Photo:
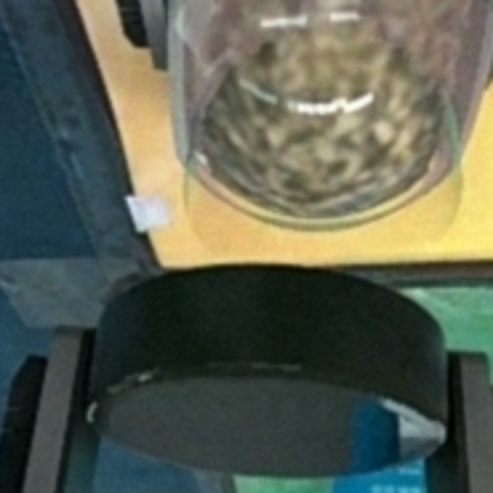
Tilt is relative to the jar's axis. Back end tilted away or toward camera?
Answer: away
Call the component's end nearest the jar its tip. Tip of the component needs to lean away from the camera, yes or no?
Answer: Yes
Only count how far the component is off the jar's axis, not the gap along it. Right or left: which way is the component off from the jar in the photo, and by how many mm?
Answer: Left, 9.3 mm
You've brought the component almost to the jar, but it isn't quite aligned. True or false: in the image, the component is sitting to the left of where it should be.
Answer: True
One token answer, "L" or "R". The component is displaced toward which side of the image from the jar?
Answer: L
